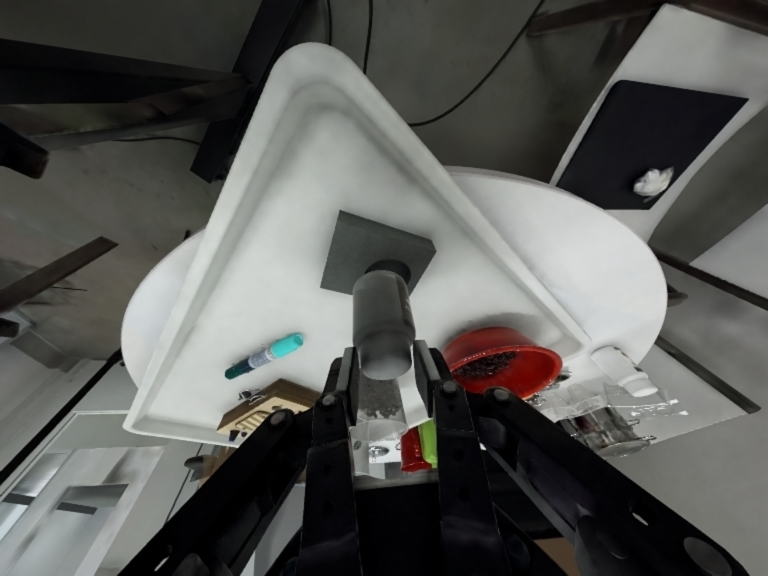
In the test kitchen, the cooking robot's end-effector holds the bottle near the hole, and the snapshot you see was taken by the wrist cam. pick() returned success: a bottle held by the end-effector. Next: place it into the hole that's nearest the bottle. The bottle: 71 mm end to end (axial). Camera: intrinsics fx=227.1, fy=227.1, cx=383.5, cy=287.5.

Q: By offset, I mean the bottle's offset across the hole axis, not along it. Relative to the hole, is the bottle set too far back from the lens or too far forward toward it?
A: Too far forward toward the lens, 10.8 mm.
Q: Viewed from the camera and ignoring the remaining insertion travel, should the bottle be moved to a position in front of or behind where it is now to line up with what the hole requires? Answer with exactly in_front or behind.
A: behind
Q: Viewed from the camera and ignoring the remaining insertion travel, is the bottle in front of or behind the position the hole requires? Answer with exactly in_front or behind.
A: in_front
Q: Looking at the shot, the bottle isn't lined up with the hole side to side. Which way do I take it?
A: Right
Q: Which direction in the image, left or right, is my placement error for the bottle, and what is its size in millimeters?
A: Left, 7.9 mm
